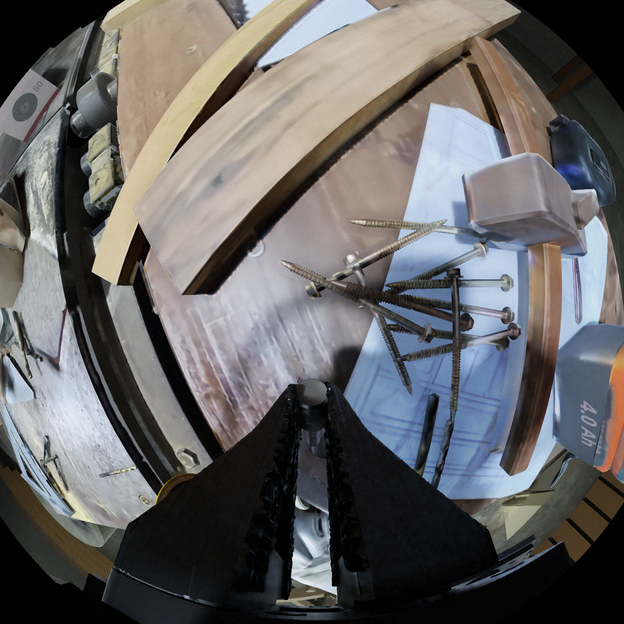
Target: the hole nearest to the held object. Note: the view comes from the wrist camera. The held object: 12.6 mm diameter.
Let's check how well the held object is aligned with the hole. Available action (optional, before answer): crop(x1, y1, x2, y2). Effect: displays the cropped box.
crop(250, 360, 370, 480)
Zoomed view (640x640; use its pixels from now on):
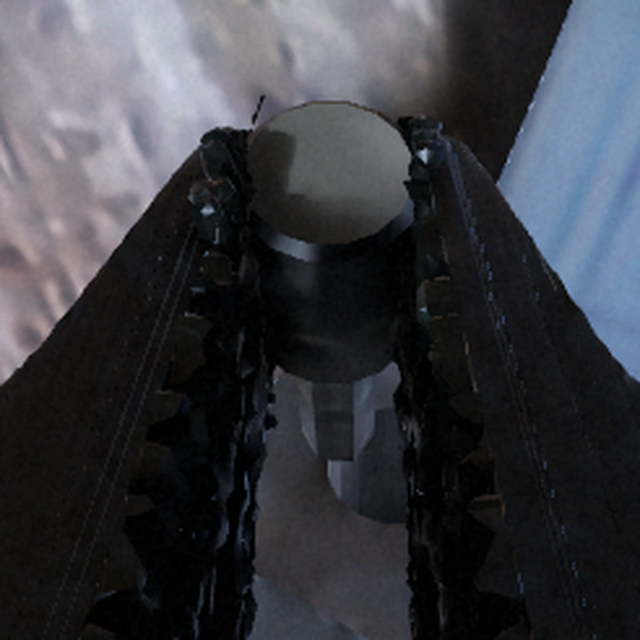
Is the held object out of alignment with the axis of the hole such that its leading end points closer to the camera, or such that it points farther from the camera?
farther
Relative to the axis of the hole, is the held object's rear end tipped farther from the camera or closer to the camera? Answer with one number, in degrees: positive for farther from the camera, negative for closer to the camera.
-12
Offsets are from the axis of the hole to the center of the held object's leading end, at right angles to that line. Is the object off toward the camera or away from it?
away
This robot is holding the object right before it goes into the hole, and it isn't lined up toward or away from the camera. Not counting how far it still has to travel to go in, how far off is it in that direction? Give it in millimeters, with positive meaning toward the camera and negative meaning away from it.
-1.5 mm
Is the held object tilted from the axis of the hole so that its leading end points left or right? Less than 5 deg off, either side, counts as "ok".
ok
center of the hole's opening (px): [400, 464]
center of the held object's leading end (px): [338, 435]
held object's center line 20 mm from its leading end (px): [334, 347]
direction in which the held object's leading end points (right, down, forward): [0.02, 0.77, 0.64]
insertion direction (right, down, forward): [0.01, 0.89, 0.46]
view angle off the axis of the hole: 32 deg
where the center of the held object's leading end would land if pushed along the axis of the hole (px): [338, 450]
